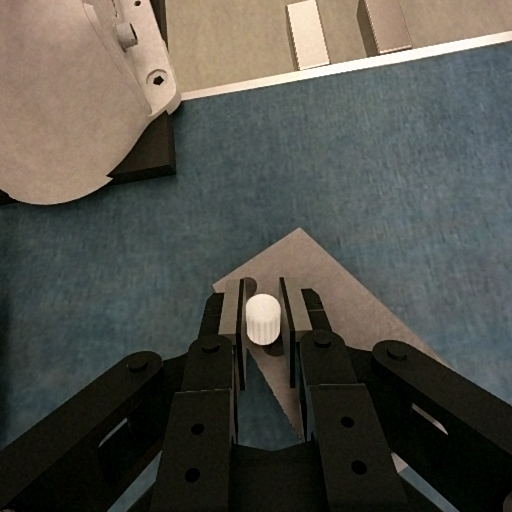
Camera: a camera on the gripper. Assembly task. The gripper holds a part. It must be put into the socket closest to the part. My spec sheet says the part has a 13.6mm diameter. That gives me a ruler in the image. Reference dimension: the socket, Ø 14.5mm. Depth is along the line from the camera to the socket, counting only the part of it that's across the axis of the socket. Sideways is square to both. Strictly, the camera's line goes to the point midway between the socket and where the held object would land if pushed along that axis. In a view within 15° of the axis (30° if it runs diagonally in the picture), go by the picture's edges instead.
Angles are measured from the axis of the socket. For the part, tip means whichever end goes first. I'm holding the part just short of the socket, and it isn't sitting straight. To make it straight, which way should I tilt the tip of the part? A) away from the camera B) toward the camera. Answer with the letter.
B
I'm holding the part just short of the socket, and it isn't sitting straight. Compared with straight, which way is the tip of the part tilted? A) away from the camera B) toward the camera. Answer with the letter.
A
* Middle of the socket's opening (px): (277, 340)
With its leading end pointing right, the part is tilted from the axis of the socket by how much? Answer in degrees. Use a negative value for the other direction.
-16.7
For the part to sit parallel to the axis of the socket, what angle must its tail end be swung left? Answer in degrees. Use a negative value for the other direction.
16.7
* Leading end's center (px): (263, 331)
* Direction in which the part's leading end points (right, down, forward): [0.03, 0.67, 0.74]
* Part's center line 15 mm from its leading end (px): (262, 311)
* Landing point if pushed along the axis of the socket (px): (266, 336)
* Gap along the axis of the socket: 4.3 mm
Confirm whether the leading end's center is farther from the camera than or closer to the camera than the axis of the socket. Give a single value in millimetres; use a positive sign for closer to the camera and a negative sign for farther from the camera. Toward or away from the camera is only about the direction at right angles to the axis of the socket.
-4.7
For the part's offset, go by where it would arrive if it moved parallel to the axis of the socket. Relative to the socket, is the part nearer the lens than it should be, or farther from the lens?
Farther
